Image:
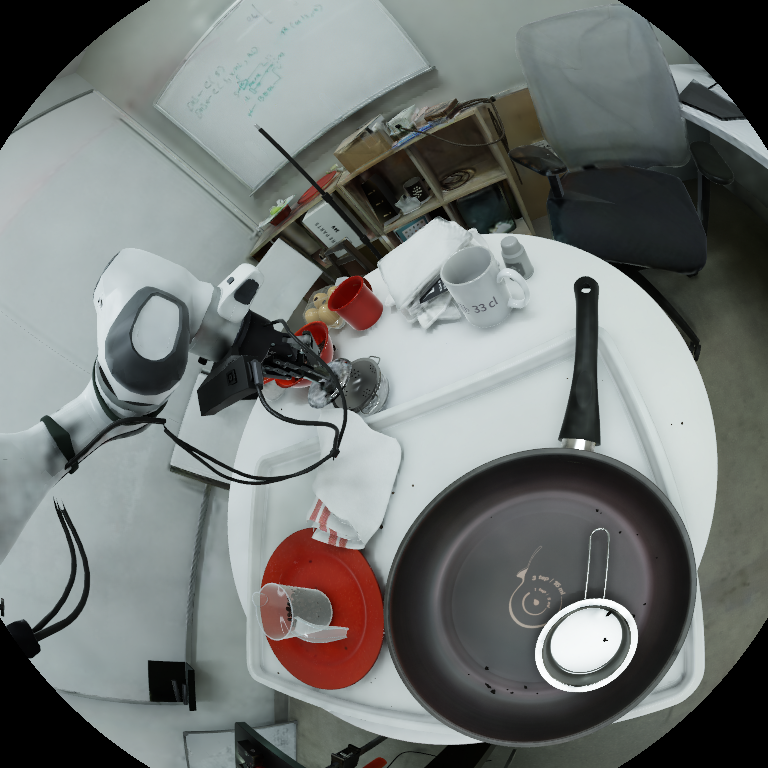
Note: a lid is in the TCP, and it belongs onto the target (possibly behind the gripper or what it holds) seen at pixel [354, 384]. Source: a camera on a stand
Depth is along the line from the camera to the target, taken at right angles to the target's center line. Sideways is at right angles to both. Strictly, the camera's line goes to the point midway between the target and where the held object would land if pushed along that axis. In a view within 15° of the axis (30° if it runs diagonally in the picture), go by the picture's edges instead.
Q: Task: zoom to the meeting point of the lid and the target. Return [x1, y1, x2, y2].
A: [300, 340, 420, 460]
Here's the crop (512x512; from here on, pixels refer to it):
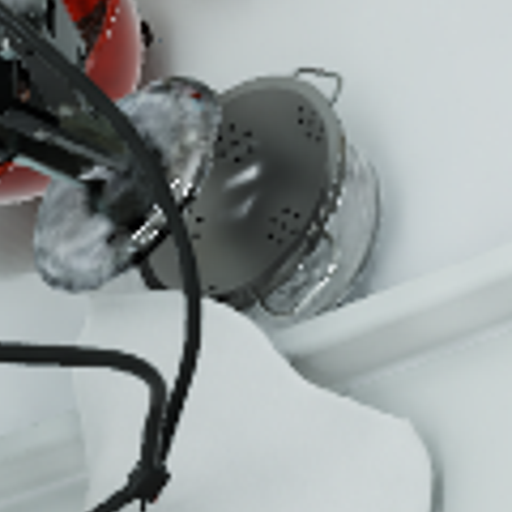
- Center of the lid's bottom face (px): x=123, y=182
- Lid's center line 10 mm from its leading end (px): x=105, y=168
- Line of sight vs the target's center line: 51 degrees
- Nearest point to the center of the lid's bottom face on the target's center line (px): x=185, y=154
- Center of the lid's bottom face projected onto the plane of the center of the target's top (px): x=169, y=213
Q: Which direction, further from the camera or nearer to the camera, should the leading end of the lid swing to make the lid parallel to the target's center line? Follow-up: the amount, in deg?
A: Further, 6 degrees
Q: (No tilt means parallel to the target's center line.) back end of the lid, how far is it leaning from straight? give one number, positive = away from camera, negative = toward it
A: +6°
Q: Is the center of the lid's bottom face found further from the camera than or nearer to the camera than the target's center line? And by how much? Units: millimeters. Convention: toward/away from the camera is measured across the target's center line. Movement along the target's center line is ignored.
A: Hard to tell from this view: somewhere between 17.0 mm further and 29.0 mm further. I'd look again from closer, or from another side.
